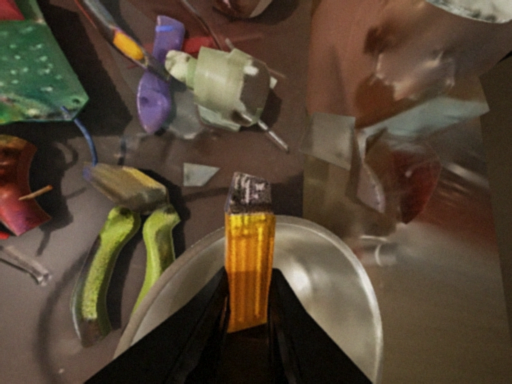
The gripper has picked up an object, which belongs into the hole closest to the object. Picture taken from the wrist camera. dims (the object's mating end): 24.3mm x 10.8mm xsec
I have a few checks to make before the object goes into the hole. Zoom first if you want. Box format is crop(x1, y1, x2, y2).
crop(180, 100, 420, 340)
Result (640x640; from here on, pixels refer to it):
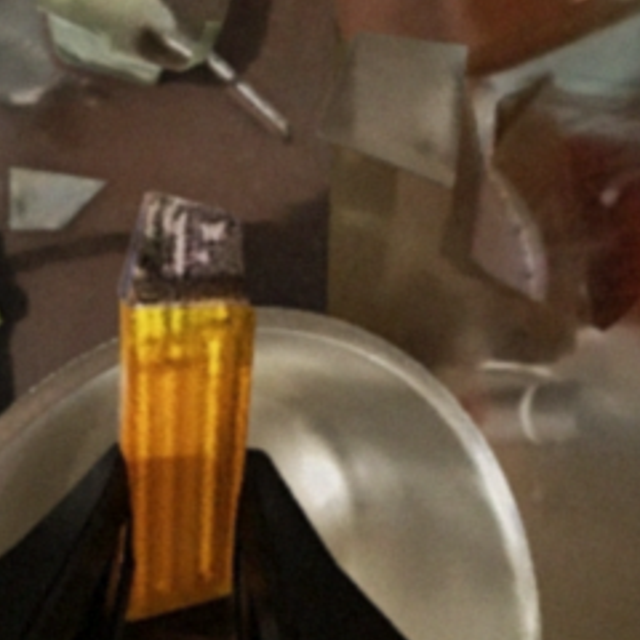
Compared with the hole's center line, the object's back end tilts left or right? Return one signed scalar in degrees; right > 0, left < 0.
-14.4
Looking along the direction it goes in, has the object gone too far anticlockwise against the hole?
Yes
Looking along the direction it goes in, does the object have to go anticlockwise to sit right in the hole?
No
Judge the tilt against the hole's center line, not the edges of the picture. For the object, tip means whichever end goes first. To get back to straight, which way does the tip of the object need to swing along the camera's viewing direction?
Away from the camera
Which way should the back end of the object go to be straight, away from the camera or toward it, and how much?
Toward the camera, 1.7 degrees.
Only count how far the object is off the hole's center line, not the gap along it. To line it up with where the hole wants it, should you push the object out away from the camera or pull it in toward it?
Push out
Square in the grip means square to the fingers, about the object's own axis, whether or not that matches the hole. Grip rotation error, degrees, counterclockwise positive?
+18.9°
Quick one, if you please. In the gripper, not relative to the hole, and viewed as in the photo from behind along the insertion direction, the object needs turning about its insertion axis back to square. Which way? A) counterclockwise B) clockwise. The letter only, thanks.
B
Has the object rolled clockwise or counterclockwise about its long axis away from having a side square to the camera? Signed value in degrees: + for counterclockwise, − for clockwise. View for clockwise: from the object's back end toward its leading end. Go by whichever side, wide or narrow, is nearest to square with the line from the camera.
18.4
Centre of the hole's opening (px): (182, 599)
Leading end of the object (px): (171, 588)
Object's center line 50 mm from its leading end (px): (191, 364)
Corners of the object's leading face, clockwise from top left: (114, 576), (213, 558), (230, 600), (121, 624)
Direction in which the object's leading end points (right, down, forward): [-0.09, 0.98, 0.16]
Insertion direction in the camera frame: [-0.31, 0.92, 0.25]
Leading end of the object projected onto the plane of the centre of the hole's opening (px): (167, 598)
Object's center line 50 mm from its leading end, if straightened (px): (252, 389)
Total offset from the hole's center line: 3.4 mm
